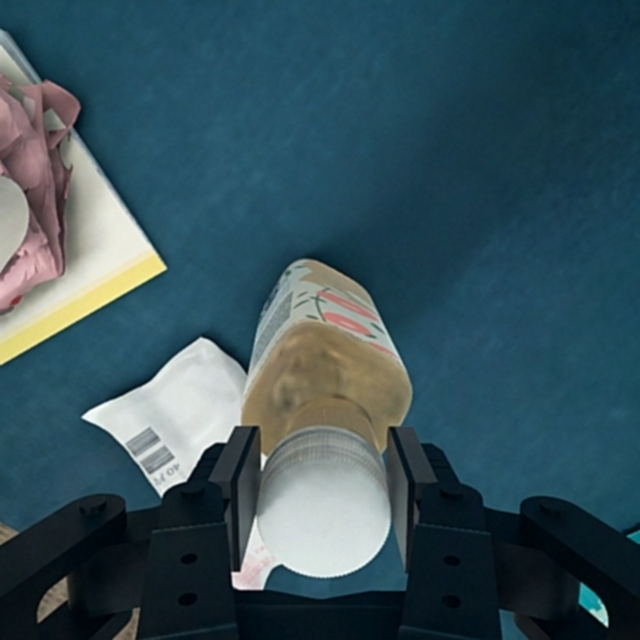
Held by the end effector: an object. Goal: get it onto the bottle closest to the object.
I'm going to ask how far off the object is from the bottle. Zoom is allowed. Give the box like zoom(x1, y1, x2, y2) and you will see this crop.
zoom(220, 380, 450, 610)
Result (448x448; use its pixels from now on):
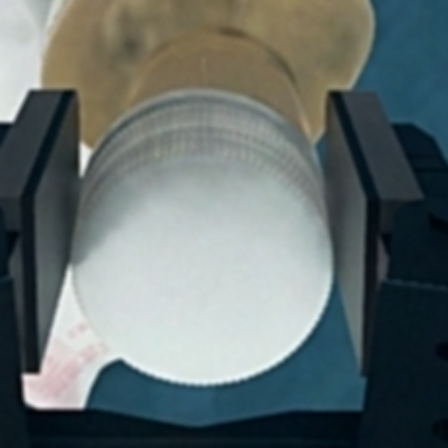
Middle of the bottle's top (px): (221, 180)
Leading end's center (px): (202, 202)
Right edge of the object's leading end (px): (325, 192)
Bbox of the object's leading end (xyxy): [79, 87, 325, 313]
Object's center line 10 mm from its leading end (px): (201, 237)
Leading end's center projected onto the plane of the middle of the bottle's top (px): (199, 168)
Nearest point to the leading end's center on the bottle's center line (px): (225, 215)
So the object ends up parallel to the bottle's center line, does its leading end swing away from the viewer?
No
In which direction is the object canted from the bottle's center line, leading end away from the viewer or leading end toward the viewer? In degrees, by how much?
6° away
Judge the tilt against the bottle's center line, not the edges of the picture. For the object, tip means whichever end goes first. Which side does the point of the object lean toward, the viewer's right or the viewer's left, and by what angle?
The viewer's right, 3°
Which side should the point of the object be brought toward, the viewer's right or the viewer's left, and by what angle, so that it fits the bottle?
The viewer's left, 3°
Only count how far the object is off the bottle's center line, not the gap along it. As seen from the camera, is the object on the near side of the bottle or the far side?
near
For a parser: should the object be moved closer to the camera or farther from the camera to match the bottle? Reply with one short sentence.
It should be moved farther from the camera.
